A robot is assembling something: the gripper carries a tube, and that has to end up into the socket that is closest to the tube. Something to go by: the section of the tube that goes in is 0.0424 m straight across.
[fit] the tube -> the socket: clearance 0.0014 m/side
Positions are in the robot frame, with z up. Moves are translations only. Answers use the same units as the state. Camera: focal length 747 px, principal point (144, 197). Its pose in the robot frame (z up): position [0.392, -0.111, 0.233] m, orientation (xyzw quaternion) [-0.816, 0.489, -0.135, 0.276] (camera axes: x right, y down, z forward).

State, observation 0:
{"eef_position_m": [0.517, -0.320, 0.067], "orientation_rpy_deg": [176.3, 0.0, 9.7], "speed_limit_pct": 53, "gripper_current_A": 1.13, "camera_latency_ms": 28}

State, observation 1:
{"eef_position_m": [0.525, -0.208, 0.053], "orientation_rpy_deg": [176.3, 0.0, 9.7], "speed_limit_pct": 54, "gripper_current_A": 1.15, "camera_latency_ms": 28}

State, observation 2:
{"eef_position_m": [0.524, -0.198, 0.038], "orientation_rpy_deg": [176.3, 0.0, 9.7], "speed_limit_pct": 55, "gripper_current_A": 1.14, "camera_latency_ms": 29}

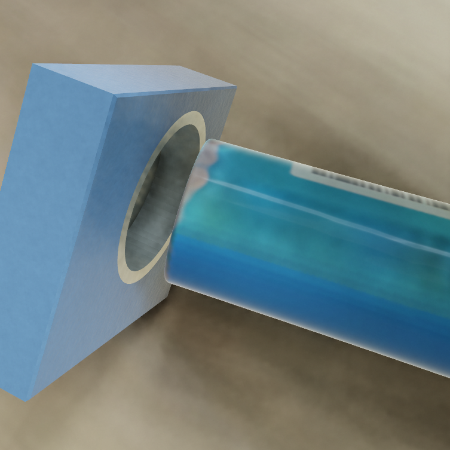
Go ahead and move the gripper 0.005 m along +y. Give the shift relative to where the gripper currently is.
[0.000, 0.005, 0.000]
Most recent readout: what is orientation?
[176.3, 0.0, 9.7]
